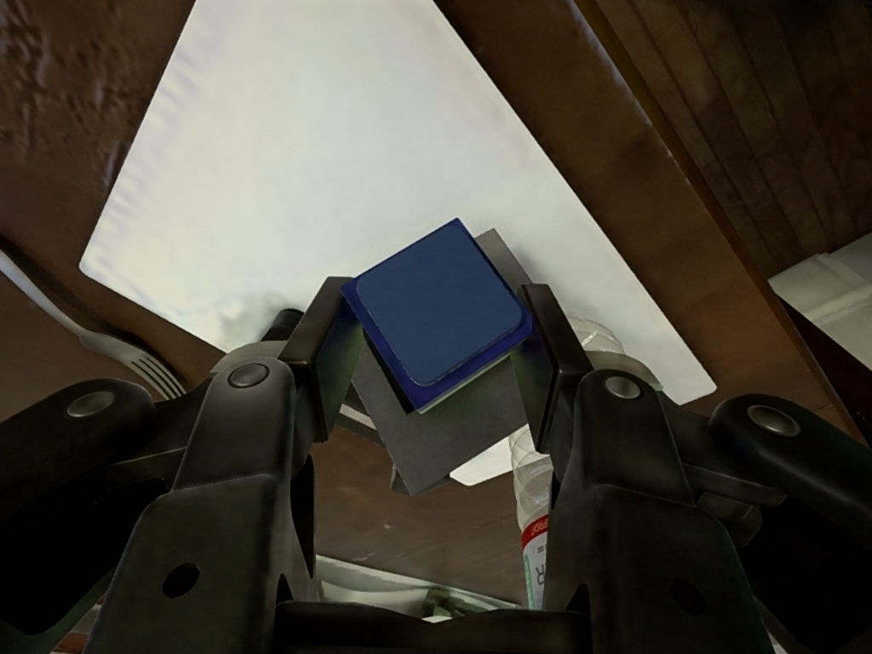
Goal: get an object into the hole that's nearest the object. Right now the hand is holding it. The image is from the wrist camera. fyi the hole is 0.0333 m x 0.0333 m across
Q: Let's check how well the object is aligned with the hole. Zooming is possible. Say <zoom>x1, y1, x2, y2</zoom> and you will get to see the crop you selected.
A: <zoom>280, 170, 620, 510</zoom>
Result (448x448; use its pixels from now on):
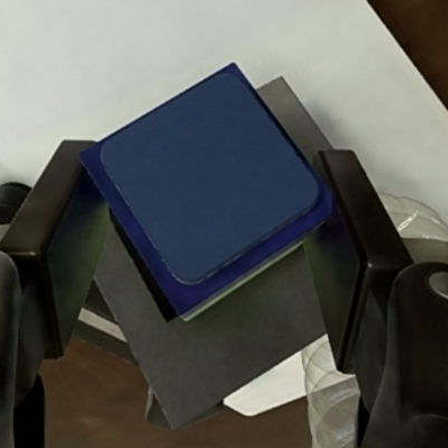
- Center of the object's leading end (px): (205, 227)
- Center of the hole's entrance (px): (192, 226)
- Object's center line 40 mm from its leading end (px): (208, 177)
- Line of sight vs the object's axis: 12°
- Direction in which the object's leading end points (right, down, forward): [-0.01, 0.25, 0.97]
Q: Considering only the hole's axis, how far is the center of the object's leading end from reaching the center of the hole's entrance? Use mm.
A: Can't tell exactly when looking along the axis: probably 0 to 11 mm. A side view would settle it.
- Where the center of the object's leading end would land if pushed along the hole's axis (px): (205, 229)
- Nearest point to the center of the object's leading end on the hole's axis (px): (192, 225)
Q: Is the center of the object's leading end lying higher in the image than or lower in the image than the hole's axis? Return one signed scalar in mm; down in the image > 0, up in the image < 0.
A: 1
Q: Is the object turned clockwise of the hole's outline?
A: No.
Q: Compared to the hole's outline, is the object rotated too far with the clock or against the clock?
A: against
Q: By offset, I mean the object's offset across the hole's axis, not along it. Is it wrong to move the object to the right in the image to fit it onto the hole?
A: Yes
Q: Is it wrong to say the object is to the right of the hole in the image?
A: No
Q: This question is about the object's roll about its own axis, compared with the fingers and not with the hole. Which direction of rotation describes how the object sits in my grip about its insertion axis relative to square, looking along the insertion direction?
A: Counterclockwise
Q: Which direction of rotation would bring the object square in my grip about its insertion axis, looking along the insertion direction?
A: Clockwise
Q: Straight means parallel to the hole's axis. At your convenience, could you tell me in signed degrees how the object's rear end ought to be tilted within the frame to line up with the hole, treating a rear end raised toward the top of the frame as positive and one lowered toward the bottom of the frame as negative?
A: +3°
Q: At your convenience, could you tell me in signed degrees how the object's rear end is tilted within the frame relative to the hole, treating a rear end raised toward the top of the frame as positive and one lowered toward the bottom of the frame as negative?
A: -3°
